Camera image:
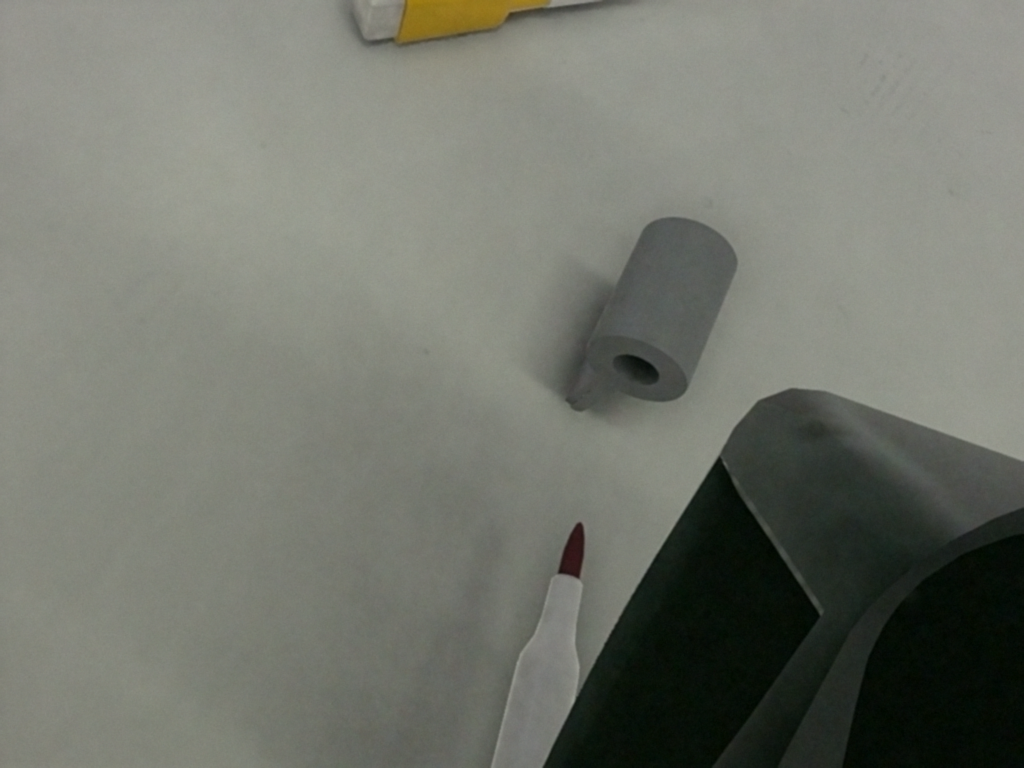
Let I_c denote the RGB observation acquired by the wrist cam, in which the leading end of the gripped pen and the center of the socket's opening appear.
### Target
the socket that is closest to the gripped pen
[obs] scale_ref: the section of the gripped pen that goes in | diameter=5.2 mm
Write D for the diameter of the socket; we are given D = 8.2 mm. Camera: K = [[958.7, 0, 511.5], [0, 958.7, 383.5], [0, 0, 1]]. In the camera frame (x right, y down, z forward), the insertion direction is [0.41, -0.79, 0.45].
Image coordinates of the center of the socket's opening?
(635, 369)
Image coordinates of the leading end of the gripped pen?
(580, 522)
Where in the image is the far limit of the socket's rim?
(630, 381)
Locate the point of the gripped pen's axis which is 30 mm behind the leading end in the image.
(535, 725)
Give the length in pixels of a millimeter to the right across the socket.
6.1
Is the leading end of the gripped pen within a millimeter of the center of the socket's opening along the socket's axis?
no
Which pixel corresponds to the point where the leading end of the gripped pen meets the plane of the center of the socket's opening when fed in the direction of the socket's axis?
(645, 373)
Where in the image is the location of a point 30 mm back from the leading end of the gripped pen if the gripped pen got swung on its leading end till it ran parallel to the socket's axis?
(497, 710)
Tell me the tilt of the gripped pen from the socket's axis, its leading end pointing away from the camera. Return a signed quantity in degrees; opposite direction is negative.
-0.2
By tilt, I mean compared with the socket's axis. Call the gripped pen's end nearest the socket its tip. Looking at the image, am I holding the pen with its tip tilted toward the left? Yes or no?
Yes
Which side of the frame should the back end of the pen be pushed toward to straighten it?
Left
